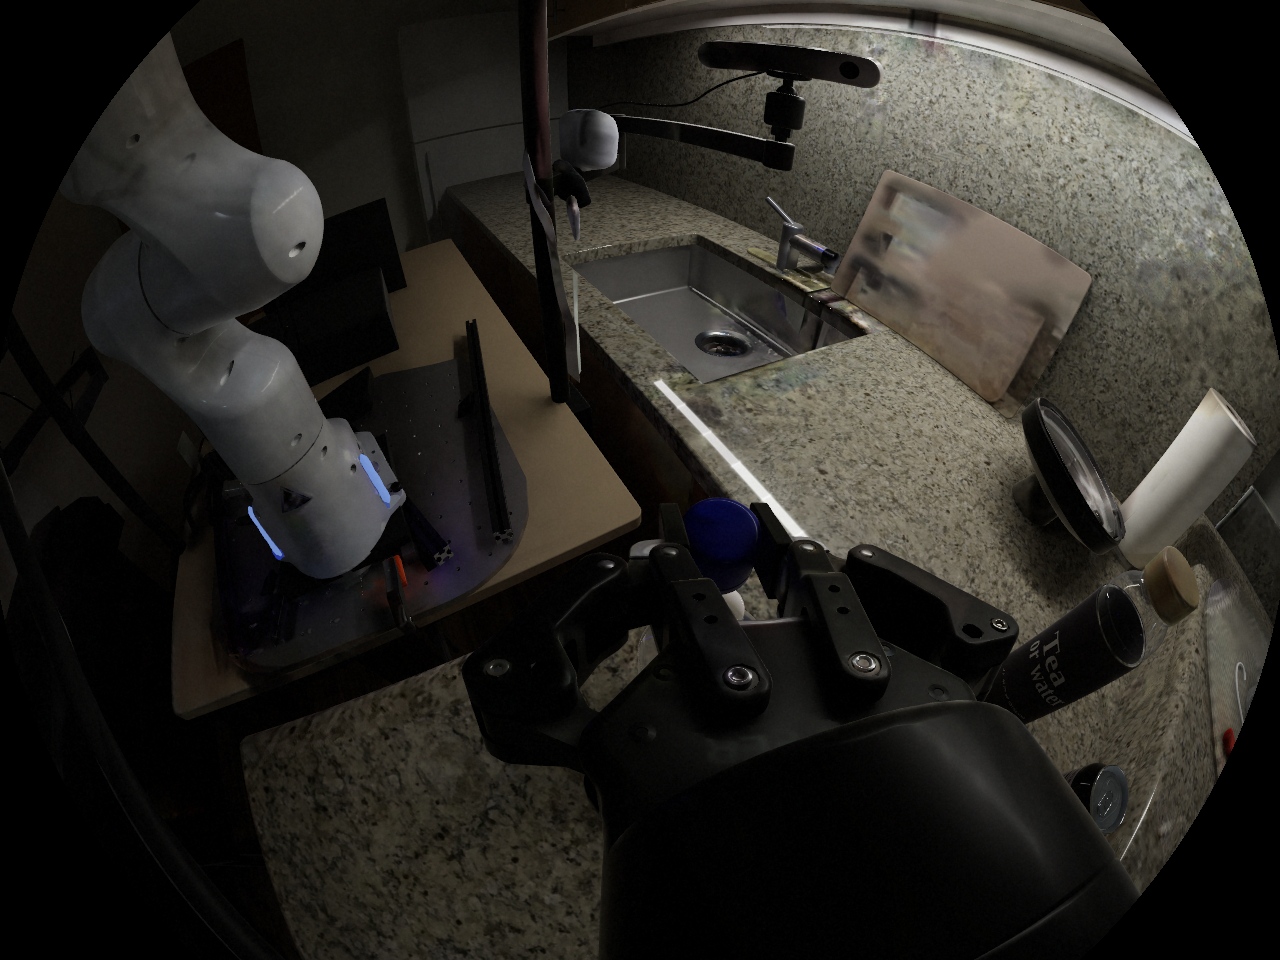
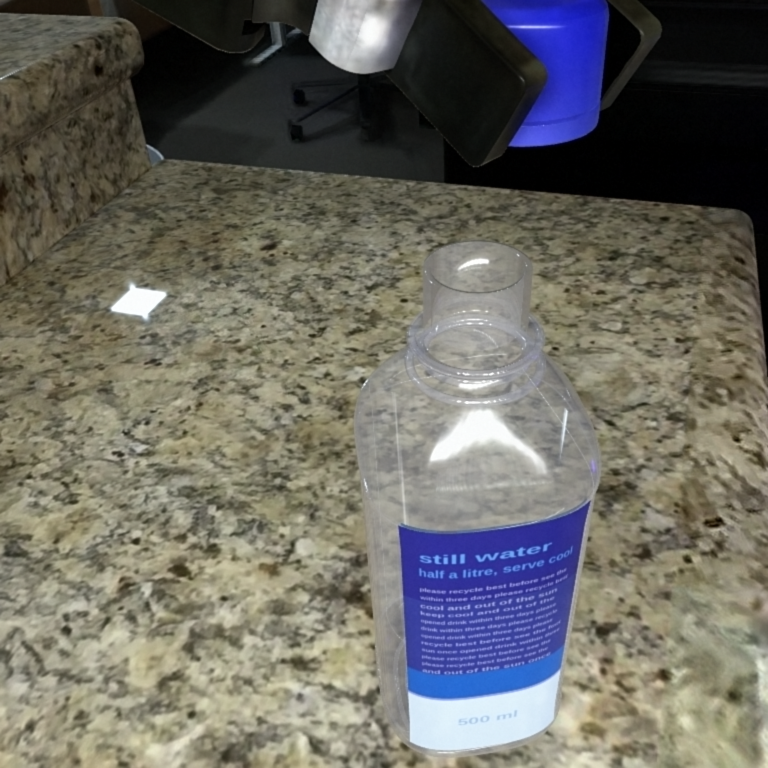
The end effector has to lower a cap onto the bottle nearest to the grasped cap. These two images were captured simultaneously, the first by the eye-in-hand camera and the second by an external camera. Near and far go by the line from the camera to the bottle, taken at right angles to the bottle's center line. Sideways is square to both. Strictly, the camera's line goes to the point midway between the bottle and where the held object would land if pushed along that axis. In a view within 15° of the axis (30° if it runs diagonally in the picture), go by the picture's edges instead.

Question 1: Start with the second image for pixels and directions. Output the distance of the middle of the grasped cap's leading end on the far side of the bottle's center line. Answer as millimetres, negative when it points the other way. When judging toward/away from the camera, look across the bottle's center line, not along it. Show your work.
The second image: leading end at [520, 119], bottle at [477, 266]
The first image: leading end at [714, 560], bottle at [717, 607]
Let g be the gap along the axis, d the offset away from the second image's camera, and s the offset to the right in the second image
s ≈ 7.7 mm
In the second image it looks 29.7 mm out along the axis: 0.86 g + 0.51 d - 0.01 s = 29.7
In the first image it looks 16.8 mm out along the axis: 0.45 g - 0.8 d + 0.4 s = 16.8
Solving: g = 33.6 mm, d = 1.7 mm
So: 1.7

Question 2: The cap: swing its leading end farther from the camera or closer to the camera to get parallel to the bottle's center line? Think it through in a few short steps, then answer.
If it were straight, the cap would be seen about 70° from end-on
It's seen about 71° from end-on
Its rear end leans 71 - 70 = 1° farther from the camera, so its leading end points closer to the camera
So: Farther

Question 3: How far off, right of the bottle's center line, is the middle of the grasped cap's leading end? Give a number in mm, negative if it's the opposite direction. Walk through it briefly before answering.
Leading end at [520, 119], bottle at [477, 266]
Gap along the axis ≈ 33.5 mm
Pushed straight on, it lands at [511, 263]
Its miss has a component of 33.9 px right
Scale that way ≈ 4.39 px/mm
Offset = 33.9 / 4.39 = 7.7 mm
So: 7.7

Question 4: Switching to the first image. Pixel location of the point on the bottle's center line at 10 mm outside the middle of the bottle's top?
[721, 597]

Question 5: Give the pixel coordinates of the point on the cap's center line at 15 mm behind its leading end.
[719, 540]

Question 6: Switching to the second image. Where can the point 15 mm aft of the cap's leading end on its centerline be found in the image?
[525, 41]

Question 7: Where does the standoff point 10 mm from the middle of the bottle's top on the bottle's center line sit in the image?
[478, 227]

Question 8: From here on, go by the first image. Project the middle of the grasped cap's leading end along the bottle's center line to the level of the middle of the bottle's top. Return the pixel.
[702, 597]
